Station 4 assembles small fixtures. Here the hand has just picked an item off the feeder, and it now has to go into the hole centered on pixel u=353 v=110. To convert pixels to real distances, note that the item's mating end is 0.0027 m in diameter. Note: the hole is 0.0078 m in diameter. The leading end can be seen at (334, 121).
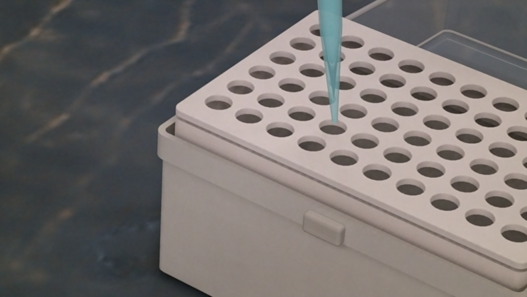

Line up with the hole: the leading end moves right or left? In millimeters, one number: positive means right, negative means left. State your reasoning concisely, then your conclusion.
Leading end at (334, 121), hole at (353, 110)
Gap along the axis ≈ 0.3 mm
Pushed straight in, it lands at (334, 122)
Its miss has a component of 17.4 px left
Scale that way ≈ 3.58 px/mm
Offset = 17.4 / 3.58 = 4.9 mm
So: 4.9
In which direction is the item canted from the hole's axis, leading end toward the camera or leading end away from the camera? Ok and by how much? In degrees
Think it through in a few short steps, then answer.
Leading end at (334, 121)
30 mm back along its center line: (330, 29)
If it were straight, that would be at (344, 27)
The difference has a component of 2.4 px toward the camera
At about 1.87 px/mm, that's 2.4 / 1.87 = 1.3 mm
Its top leans asin(1.3 / 30) = 2° that way, so its leading end points away from the camera
So: away, 2°
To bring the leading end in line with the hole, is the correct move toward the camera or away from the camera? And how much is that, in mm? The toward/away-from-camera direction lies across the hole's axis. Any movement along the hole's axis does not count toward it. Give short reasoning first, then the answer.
Leading end at (334, 121), hole at (353, 110)
Gap along the axis ≈ 0.3 mm
Pushed straight in, it lands at (334, 122)
Its miss has a component of 13.1 px toward the camera
Scale that way ≈ 1.94 px/mm
Offset = 13.1 / 1.94 = 6.8 mm
So: away, 6.8 mm
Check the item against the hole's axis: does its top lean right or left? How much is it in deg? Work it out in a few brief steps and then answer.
Leading end at (334, 121)
30 mm back along its center line: (330, 29)
If it were straight, that would be at (344, 27)
The difference has a component of 13.7 px left
At about 3.73 px/mm, that's 13.7 / 3.73 = 3.7 mm
Its top leans asin(3.7 / 30) = 7° that way, so its leading end points right
So: left, 7°
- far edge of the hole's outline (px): (354, 103)
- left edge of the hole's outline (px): (339, 109)
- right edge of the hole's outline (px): (367, 112)
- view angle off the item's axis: 55°
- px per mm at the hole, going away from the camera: 1.9
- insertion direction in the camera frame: [-0.06, 0.83, 0.56]
